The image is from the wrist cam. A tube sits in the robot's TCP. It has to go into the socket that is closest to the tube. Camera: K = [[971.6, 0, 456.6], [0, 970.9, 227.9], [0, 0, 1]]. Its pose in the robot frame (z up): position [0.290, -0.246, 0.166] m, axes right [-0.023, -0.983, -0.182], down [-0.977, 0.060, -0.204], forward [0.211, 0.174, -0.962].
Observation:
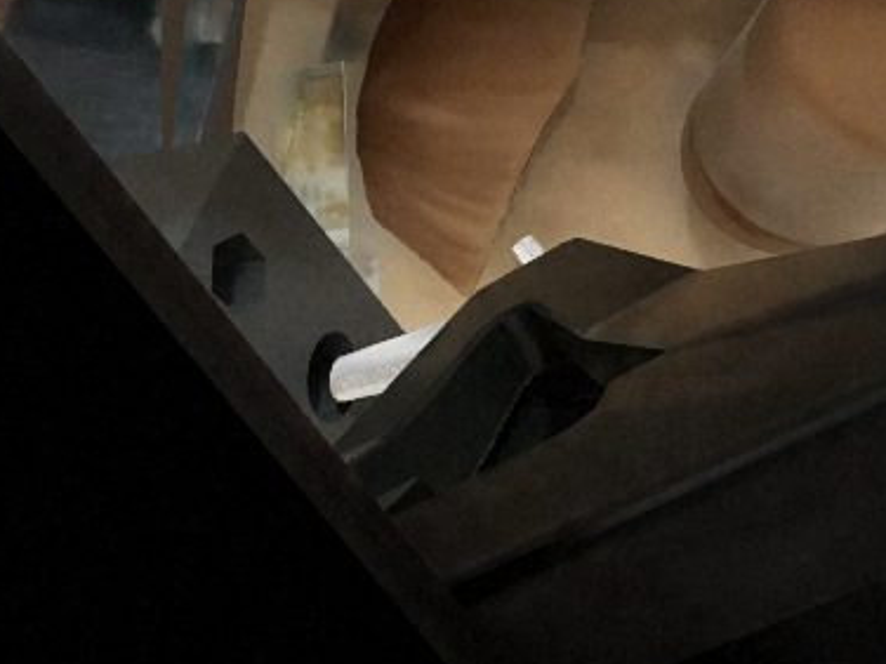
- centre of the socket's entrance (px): [333, 376]
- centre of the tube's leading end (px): [343, 378]
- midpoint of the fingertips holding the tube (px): [553, 315]
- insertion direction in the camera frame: [-0.86, 0.13, 0.49]
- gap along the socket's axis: 1.4 mm
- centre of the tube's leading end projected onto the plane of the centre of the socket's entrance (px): [334, 379]
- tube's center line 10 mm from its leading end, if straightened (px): [406, 374]

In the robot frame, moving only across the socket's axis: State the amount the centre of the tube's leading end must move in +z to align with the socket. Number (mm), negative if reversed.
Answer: 0.3

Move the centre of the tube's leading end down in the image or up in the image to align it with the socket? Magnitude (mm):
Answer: up, 0.3 mm

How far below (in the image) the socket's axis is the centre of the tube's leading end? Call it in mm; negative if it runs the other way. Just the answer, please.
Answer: 0.3

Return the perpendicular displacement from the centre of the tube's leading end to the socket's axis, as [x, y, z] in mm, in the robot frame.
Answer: [0.3, 0.1, 0.3]

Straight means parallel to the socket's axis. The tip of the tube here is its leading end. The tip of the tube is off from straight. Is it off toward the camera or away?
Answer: away

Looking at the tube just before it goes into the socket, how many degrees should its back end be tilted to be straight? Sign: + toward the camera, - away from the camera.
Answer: -12°

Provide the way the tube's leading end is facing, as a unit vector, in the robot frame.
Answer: [-0.12, 0.83, -0.54]

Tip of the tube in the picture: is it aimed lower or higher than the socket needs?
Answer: lower

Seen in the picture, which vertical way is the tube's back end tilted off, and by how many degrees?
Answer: Up, 8°

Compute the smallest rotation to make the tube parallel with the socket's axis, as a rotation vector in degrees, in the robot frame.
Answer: [13, -2, -7]
